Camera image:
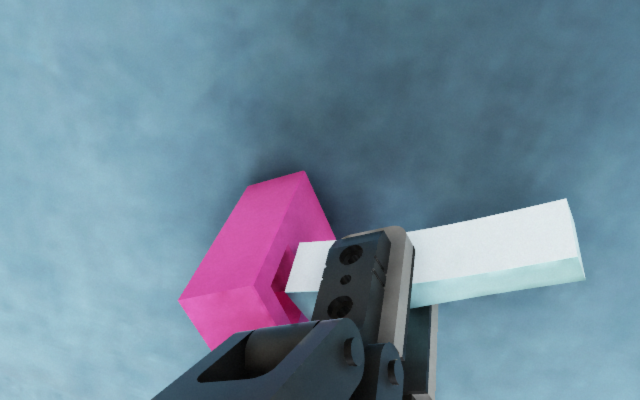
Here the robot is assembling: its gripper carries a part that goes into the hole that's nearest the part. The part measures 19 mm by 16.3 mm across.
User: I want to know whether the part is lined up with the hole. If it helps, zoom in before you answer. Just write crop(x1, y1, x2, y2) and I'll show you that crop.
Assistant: crop(110, 60, 450, 400)
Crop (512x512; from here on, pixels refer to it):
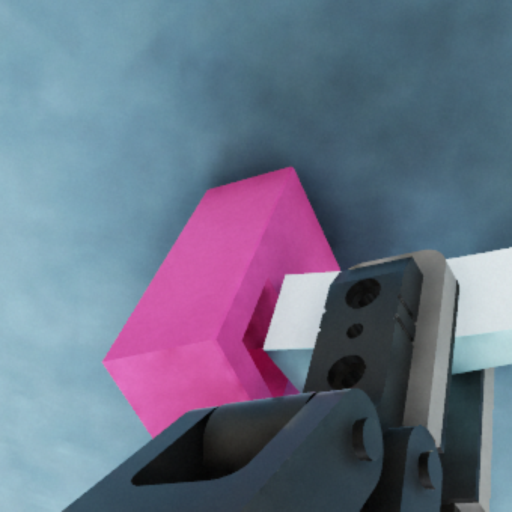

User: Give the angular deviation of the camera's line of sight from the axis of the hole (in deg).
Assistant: 64 degrees

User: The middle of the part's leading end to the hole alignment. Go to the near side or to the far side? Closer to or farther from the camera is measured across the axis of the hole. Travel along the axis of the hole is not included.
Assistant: Near side

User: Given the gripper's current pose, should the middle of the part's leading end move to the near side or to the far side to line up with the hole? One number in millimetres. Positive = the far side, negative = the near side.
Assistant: -6.5

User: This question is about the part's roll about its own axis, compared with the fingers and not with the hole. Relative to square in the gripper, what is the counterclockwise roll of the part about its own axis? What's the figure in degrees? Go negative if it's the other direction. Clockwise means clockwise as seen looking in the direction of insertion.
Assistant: 0

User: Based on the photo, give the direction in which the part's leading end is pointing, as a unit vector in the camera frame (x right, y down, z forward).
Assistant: [-0.86, 0.23, 0.46]

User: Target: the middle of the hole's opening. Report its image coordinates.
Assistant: (273, 340)

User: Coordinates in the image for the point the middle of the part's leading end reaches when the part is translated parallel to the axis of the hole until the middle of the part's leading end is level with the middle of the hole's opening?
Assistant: (286, 337)

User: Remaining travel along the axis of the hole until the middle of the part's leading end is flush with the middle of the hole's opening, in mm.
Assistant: 1.8 mm

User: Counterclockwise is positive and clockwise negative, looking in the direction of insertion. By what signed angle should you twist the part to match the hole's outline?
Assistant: -11°

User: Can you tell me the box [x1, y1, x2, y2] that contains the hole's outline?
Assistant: [241, 276, 300, 408]

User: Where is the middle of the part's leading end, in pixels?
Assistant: (294, 335)

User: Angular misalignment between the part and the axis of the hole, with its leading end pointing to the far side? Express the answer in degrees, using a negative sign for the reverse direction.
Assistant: 7

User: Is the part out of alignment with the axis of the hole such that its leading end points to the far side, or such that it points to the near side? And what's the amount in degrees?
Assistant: Far side, 7 degrees

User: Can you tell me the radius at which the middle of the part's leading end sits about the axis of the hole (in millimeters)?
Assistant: 6.5 mm
